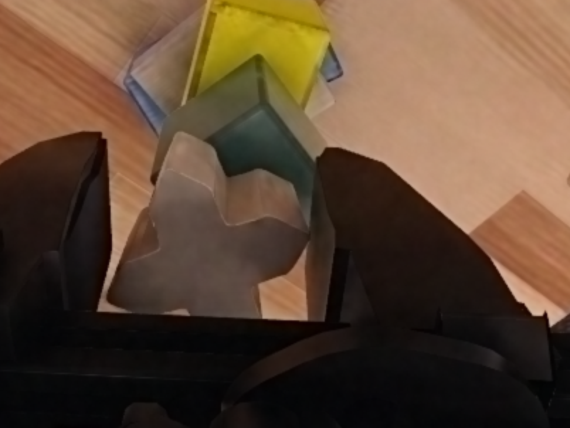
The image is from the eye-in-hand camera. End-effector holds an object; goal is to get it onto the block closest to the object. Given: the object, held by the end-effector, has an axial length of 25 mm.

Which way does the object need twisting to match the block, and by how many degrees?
Clockwise, 28°

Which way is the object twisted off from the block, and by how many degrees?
Counterclockwise, 28°

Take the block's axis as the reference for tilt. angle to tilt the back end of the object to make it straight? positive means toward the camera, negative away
-13°

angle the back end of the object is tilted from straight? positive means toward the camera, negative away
+13°

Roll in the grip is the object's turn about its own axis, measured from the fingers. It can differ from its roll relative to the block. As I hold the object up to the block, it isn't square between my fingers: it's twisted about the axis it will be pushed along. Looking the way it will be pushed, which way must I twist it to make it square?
Counterclockwise

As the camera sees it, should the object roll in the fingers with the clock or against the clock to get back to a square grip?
against the clock

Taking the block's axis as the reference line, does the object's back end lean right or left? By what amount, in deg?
0°

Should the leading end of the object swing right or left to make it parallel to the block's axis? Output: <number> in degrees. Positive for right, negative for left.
0

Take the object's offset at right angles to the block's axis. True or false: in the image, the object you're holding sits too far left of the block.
True

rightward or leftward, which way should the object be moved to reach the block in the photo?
rightward

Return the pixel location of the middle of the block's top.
(248, 196)

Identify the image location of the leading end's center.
(209, 212)

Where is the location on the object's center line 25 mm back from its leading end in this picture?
(206, 268)

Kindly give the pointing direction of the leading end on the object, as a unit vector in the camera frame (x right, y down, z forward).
[0.04, -0.29, 0.96]

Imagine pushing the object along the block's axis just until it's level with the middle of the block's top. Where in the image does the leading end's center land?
(210, 195)

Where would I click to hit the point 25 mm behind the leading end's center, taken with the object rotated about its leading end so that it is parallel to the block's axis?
(206, 299)

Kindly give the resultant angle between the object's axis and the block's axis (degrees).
13°
